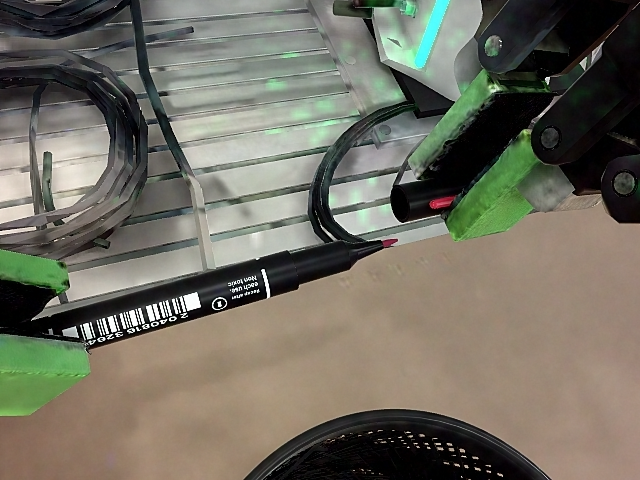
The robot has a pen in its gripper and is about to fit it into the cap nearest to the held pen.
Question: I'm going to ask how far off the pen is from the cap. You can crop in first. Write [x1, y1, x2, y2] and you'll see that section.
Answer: [260, 140, 440, 320]
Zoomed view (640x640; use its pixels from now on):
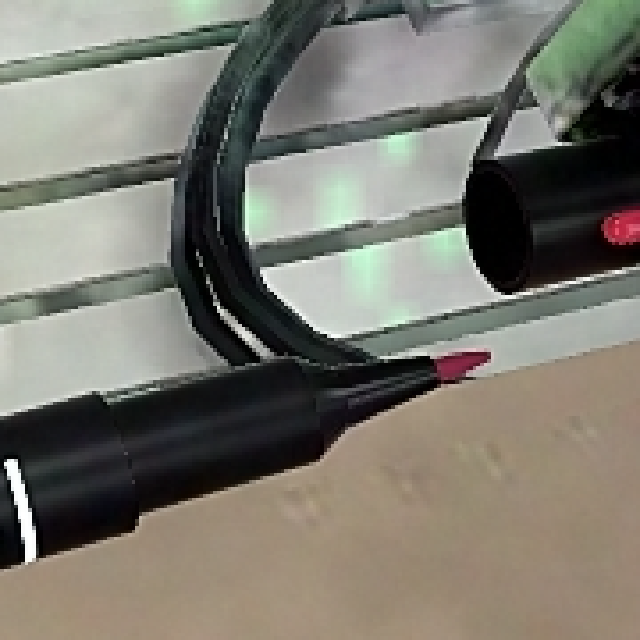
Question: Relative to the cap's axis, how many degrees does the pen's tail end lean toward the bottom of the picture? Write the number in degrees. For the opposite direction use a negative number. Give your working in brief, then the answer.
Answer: Leading end at [490, 355]
30 mm back along its center line: [126, 458]
If it were straight, that would be at [130, 437]
The difference has a component of 20.4 px toward the bottom of the picture
At about 13.61 px/mm, that's 20.4 / 13.61 = 1.5 mm
Its tail end leans asin(1.5 / 30) = 3° that way, so its leading end points toward the top of the picture
Answer: 3
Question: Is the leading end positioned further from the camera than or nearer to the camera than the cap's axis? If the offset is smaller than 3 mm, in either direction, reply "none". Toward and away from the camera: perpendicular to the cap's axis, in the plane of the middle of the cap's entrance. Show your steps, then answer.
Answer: Leading end at [490, 355], cap at [496, 227]
Gap along the axis ≈ 2.9 mm
Pushed straight in, it lands at [523, 347]
Its miss has a component of 0.5 px nearer to the camera
Scale that way ≈ 6.05 px/mm
Offset = 0.5 / 6.05 = 0.1 mm
Answer: none
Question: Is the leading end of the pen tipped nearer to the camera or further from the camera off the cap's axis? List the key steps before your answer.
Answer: If it were straight, the pen would be seen about 63° from end-on
It's seen about 68° from end-on
Its tail end leans 68 - 63 = 5° further from the camera, so its leading end points nearer to the camera
Answer: nearer
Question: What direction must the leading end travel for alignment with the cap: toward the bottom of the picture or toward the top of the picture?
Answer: up
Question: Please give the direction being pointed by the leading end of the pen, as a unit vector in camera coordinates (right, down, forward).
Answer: [0.93, -0.26, 0.25]
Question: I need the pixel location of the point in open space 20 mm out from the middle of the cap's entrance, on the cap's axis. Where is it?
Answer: [263, 275]
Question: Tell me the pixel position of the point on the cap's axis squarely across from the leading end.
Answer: [464, 233]
